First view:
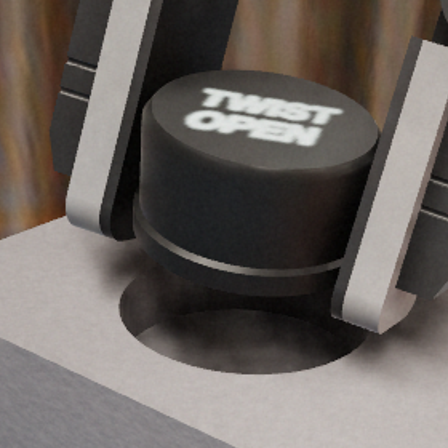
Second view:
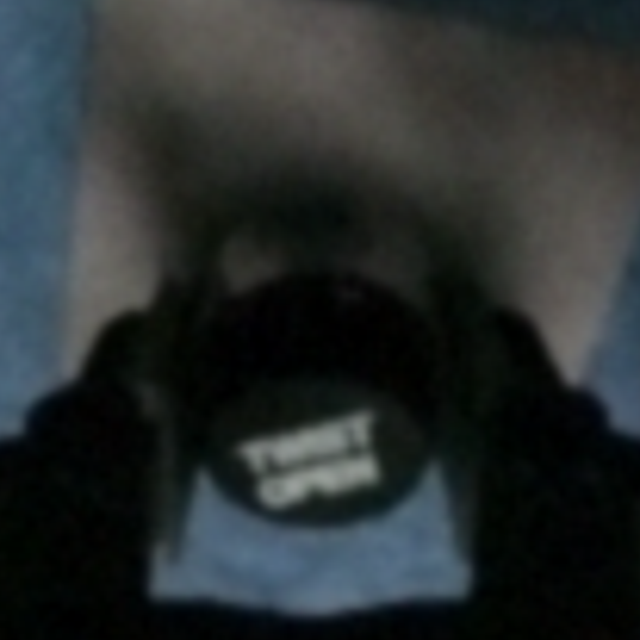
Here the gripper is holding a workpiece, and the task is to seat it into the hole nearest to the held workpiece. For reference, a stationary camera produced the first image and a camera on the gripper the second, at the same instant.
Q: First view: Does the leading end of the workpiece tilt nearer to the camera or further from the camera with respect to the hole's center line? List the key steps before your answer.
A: If it were straight, the workpiece would be seen about 65° from end-on
It's seen about 59° from end-on
Its tail end leans 65 - 59 = 6° nearer to the camera, so its leading end points further from the camera
Answer: further
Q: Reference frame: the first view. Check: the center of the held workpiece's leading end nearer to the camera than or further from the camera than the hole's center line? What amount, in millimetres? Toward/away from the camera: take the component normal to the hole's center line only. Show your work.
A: The first view: leading end at (257, 228), hole at (249, 307)
The second view: leading end at (319, 358), hole at (324, 301)
Let g be the gap along the axis, d the offset away from the first view's camera, and s the offset to the right in the first view
s ≈ 0.2 mm
In the first view it looks 11.0 mm out along the axis: 0.88 g + 0.48 d = 11.0
In the second view it looks 7.9 mm out along the axis: 0.62 g - 0.68 d - 0.39 s = 7.9
Solving: g = 12.6 mm, d = -0.2 mm
Answer: nearer, 0.2 mm
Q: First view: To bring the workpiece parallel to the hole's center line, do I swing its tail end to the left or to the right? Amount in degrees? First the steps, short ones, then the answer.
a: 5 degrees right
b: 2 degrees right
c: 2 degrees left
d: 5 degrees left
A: Leading end at (257, 228)
10 mm back along its center line: (264, 164)
If it were straight, that would be at (262, 160)
The difference has a component of 2.4 px to the right
At about 7.63 px/mm, that's 2.4 / 7.63 = 0.3 mm
Its tail end leans asin(0.3 / 10) = 2° that way, so its leading end points to the left
Answer: c
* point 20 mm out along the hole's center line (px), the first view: (259, 177)
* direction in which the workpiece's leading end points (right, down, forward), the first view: [-0.20, 0.84, 0.49]
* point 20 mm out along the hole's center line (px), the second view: (313, 395)
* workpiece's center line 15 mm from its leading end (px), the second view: (319, 445)
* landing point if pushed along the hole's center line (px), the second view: (326, 302)
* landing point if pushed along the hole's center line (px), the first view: (250, 308)
